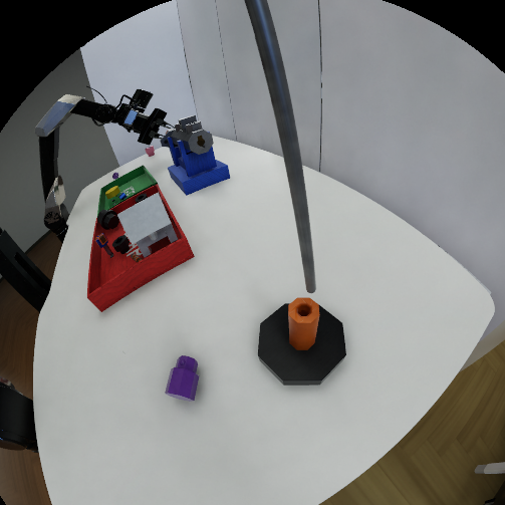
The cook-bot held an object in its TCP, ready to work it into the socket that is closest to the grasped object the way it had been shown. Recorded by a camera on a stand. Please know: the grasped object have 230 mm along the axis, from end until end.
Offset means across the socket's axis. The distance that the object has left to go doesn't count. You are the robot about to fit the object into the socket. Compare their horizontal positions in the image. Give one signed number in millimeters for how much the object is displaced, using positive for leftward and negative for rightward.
-4 mm
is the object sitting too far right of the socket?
yes
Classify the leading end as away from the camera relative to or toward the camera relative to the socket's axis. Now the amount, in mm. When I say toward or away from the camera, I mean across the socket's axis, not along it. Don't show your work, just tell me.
away, 7 mm
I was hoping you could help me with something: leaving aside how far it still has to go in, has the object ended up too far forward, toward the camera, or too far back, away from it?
back
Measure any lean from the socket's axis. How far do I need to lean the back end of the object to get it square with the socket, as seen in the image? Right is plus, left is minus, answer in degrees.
7°
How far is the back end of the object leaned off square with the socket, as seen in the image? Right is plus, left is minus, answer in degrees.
-7°
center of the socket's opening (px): (303, 309)
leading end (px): (311, 290)
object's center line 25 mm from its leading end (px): (308, 263)
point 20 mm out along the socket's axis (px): (305, 290)
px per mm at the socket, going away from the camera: 1.3
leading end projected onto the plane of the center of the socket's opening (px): (310, 301)
